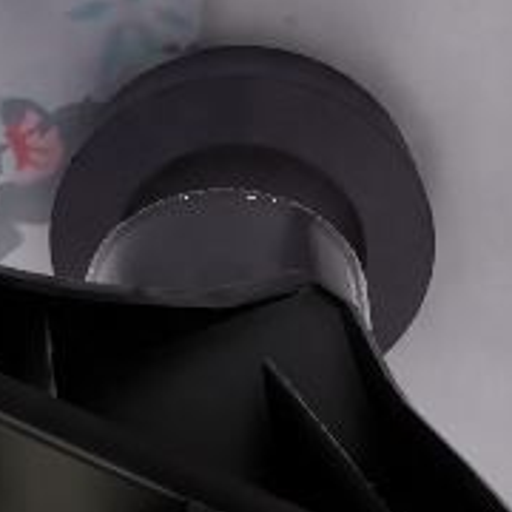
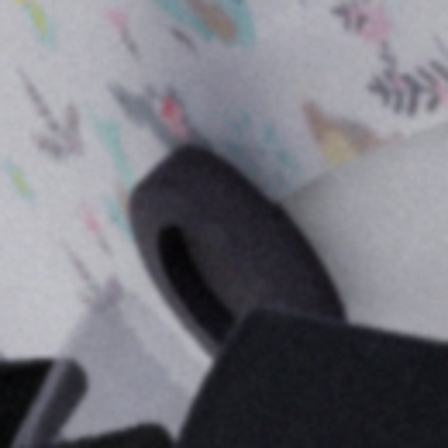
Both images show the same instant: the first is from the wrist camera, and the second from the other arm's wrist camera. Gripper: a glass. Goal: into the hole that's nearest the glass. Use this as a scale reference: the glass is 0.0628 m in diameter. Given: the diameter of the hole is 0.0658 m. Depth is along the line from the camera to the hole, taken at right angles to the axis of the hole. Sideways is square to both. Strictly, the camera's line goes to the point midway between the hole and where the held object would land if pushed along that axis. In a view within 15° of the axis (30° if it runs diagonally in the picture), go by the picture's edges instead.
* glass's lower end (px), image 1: (224, 302)
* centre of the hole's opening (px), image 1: (239, 258)
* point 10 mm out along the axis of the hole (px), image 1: (238, 279)
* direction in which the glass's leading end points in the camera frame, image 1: [0.02, -0.54, 0.84]
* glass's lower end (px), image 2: (166, 348)
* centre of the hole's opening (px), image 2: (216, 300)
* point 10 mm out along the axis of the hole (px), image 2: (200, 318)
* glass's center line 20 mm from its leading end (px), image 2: (134, 389)
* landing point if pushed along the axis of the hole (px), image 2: (217, 290)
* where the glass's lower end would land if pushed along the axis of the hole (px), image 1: (229, 232)

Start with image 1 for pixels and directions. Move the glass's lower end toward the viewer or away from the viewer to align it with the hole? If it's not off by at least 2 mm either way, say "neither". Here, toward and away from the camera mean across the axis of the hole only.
away

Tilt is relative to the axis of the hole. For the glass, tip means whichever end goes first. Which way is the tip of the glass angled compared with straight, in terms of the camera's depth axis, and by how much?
Toward the camera, 7°

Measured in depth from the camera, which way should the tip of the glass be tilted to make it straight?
Away from the camera
